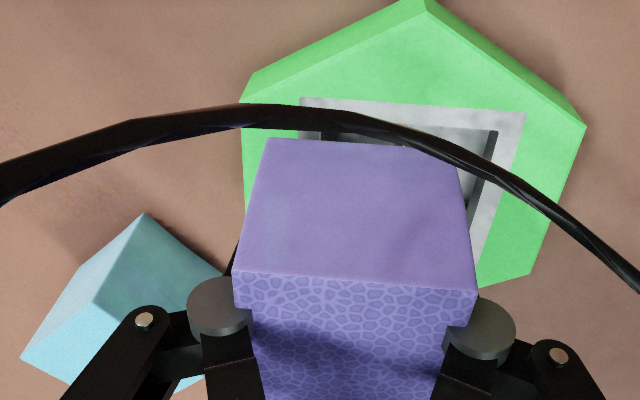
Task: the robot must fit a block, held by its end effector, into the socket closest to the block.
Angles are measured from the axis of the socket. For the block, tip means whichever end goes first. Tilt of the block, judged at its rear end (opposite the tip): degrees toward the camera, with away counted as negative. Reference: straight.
-3.8°

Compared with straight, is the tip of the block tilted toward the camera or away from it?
The tip is tilted 3.8° toward the camera.

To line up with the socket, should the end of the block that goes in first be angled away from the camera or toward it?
away

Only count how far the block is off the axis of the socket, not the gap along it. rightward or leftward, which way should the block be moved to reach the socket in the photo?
rightward

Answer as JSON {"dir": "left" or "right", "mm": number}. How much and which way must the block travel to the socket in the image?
{"dir": "right", "mm": 17.2}

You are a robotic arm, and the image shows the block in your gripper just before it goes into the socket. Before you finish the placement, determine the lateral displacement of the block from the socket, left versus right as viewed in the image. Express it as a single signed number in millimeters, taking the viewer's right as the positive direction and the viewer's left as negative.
-17.2 mm

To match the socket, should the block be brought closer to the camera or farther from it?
Farther

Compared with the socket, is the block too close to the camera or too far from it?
Too close

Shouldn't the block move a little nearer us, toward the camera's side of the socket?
No
